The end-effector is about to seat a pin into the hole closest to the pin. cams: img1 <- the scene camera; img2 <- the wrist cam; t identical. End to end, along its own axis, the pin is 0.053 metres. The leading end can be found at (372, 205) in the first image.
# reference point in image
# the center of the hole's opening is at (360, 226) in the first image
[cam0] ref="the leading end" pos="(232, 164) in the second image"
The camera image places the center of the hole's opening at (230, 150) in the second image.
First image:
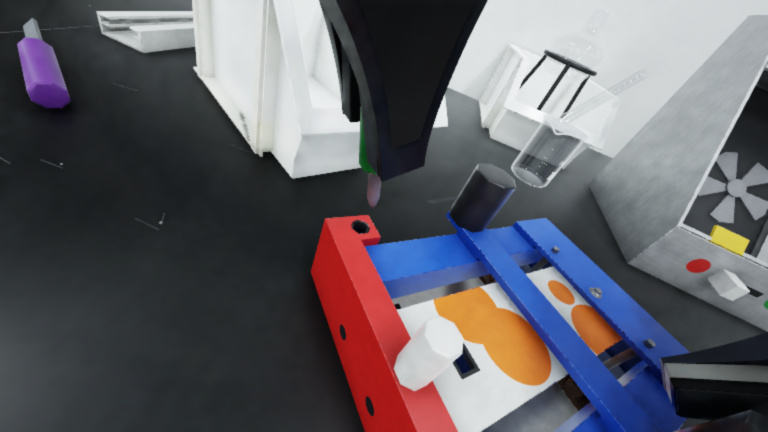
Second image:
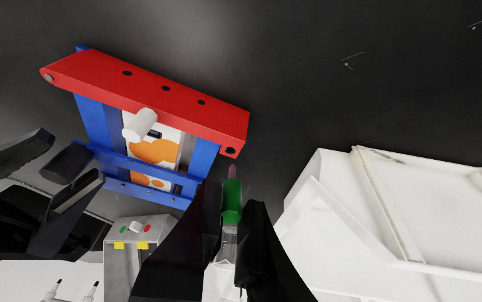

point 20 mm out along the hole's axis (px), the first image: (372, 195)
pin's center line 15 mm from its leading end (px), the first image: (374, 181)
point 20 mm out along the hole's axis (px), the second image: (226, 169)
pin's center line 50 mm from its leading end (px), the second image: (230, 214)
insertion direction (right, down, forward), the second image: [0.12, -0.72, 0.69]
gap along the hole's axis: 0.84 cm
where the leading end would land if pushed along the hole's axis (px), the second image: (234, 157)
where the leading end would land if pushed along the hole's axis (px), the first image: (367, 217)
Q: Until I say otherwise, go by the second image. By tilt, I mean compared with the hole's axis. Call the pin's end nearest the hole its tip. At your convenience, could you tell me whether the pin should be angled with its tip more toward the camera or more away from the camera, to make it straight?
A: Toward
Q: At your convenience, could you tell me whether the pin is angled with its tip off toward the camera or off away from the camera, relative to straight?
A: Away
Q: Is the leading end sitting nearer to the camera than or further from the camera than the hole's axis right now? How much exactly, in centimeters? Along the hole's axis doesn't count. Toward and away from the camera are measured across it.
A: further, 0.77 cm
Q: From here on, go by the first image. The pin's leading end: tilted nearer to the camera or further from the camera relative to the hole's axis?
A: further
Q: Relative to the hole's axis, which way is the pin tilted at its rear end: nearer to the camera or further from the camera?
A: nearer
